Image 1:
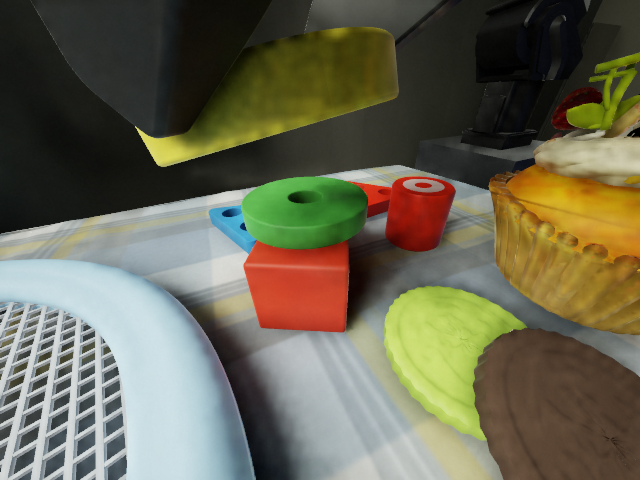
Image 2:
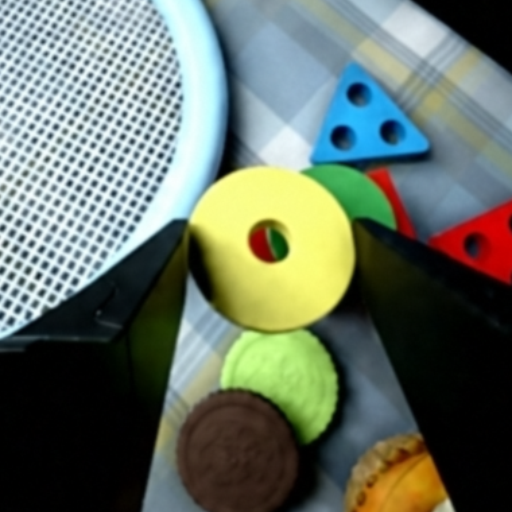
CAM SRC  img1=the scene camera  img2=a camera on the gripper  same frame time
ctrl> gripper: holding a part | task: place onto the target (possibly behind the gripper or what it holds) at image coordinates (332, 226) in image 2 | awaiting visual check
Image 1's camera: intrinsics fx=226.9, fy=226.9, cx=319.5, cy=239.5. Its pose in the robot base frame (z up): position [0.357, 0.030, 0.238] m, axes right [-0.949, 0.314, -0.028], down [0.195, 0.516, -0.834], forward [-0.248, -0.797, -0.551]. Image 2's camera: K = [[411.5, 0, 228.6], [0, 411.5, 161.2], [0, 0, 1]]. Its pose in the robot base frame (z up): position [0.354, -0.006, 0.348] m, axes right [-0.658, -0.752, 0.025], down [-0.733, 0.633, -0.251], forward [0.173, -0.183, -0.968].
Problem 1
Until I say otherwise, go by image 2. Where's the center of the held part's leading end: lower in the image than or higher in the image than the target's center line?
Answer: Lower
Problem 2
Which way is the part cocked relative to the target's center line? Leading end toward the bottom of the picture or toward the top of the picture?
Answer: Down
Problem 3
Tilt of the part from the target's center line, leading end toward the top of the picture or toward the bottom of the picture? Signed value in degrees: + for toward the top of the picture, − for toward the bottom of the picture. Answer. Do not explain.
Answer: -14
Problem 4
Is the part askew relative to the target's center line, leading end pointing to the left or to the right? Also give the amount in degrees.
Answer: 0°
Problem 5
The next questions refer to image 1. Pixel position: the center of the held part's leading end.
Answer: (280, 132)
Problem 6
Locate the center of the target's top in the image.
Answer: (305, 195)
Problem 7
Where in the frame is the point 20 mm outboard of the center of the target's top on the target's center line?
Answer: (300, 133)
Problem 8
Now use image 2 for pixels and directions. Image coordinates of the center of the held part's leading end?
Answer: (267, 249)
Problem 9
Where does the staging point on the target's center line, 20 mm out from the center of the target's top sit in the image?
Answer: (351, 219)
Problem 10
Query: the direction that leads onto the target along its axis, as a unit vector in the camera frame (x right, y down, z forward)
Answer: [-0.02, 0.25, 0.97]
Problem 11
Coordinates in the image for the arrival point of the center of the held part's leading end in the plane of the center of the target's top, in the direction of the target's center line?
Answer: (259, 252)
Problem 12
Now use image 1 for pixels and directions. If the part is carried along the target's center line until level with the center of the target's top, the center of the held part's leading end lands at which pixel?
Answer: (292, 236)
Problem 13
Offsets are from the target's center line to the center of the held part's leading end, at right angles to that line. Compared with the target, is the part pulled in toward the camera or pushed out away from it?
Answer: Pulled in
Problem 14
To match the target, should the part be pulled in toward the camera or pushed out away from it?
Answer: Pushed out
